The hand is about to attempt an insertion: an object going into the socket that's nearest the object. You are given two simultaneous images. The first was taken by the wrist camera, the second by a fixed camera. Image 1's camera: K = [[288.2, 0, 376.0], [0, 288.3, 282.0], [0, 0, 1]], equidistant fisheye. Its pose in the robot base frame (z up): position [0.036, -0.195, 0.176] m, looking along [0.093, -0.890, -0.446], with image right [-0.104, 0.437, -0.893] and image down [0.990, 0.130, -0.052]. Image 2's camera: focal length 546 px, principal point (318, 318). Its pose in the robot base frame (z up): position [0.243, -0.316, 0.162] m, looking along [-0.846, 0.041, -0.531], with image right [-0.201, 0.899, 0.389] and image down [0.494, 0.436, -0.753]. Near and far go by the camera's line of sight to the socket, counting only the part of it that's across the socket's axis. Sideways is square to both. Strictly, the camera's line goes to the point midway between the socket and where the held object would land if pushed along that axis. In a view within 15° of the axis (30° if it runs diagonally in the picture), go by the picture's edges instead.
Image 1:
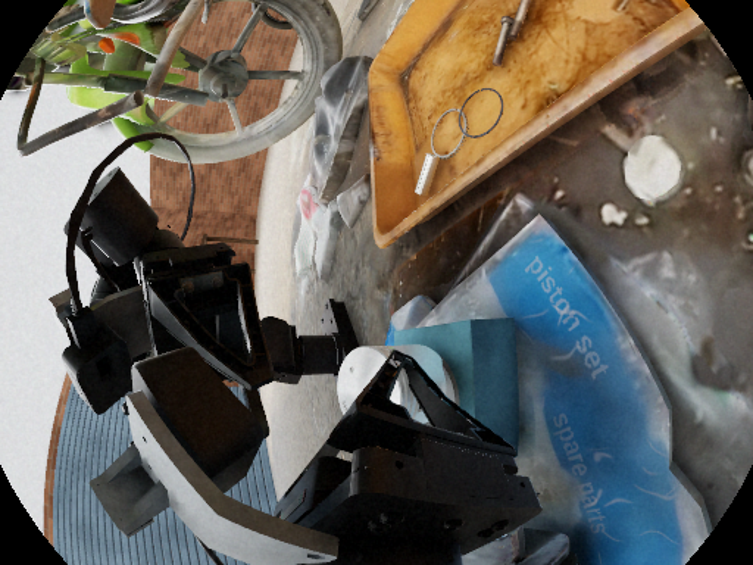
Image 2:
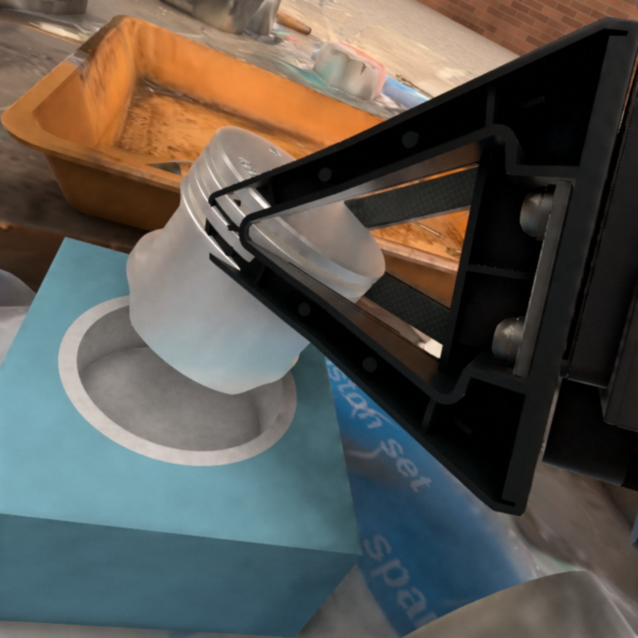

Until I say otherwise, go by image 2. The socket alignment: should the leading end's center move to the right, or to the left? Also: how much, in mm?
Left, 0.3 mm

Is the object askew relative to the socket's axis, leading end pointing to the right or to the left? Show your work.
Leading end at (206, 319)
30 mm back along its center line: (269, 243)
If it were straight, that would be at (239, 231)
The difference has a component of 33.3 px to the right
At about 3.9 px/mm, that's 33.3 / 3.9 = 8.5 mm
Its tail end leans asin(8.5 / 30) = 16° that way, so its leading end points to the left
So: Left

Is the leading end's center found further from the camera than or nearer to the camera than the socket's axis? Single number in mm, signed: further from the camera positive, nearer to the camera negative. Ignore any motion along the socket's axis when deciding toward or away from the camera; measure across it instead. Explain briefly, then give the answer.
Image 2: leading end at (206, 319), socket at (187, 367)
Image 1: leading end at (416, 384), socket at (427, 395)
Let g be the gap along the axis, d the offset away from image 2's camera, and s the offset to the right in image 2
s ≈ 0.3 mm
In image 2 it looks 14.5 mm out along the axis: 0.74 g + 0.67 d = 14.5
In image 1 it looks 5.9 mm out along the axis: 0.82 g - 0.22 d - 0.53 s = 5.9
Solving: g = 10.2 mm, d = 10.4 mm
So: 10.4

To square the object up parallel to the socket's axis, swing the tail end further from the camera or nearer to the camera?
Nearer

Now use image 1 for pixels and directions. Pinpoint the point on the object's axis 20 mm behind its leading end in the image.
(396, 388)

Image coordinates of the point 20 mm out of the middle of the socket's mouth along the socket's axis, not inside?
(403, 400)

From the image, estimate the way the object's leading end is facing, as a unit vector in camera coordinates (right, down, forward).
[0.72, 0.14, 0.68]

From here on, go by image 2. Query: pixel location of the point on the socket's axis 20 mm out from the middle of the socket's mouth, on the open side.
(207, 313)

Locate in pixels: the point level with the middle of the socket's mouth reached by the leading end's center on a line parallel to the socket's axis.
(196, 345)

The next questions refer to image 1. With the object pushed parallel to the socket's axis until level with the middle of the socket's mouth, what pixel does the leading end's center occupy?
(428, 382)

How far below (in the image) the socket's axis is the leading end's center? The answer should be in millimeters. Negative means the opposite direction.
-9.5
